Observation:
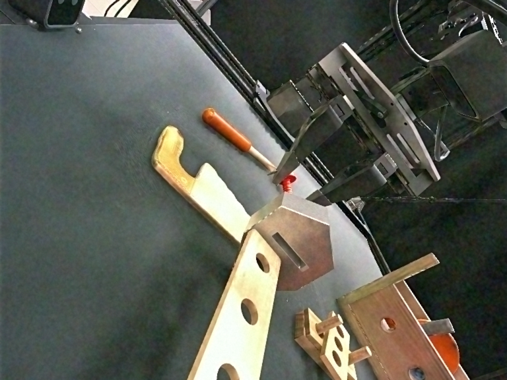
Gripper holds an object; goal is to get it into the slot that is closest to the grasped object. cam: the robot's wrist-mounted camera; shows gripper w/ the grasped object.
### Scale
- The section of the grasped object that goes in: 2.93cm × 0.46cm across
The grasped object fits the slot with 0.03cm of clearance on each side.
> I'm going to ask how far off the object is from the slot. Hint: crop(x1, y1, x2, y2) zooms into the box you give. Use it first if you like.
crop(190, 160, 410, 380)
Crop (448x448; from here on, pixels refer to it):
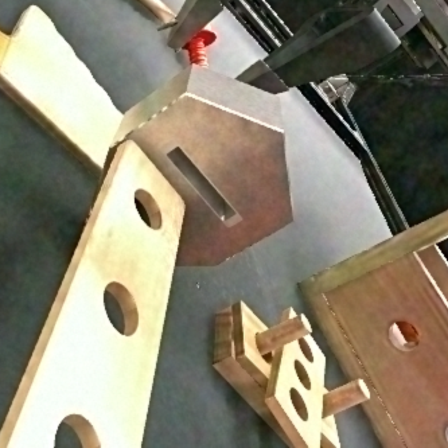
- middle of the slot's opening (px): (201, 184)
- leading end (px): (153, 173)
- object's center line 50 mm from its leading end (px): (120, 286)
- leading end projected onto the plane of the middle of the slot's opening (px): (154, 169)

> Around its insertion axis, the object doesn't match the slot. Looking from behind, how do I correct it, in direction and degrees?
Counter-clockwise by 2°

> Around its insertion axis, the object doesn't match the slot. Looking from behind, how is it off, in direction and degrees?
Clockwise by 2°

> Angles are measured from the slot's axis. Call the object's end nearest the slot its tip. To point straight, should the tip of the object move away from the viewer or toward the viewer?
away

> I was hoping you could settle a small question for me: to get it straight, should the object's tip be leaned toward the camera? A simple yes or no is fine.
No

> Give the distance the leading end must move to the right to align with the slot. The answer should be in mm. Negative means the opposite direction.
15.8

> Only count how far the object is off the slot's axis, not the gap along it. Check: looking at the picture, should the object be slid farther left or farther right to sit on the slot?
Farther right

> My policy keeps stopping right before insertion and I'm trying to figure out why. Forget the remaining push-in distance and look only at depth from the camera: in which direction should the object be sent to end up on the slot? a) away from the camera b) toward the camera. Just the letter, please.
a

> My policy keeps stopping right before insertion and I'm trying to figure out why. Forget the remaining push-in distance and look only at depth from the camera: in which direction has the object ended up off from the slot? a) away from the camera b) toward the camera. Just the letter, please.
b
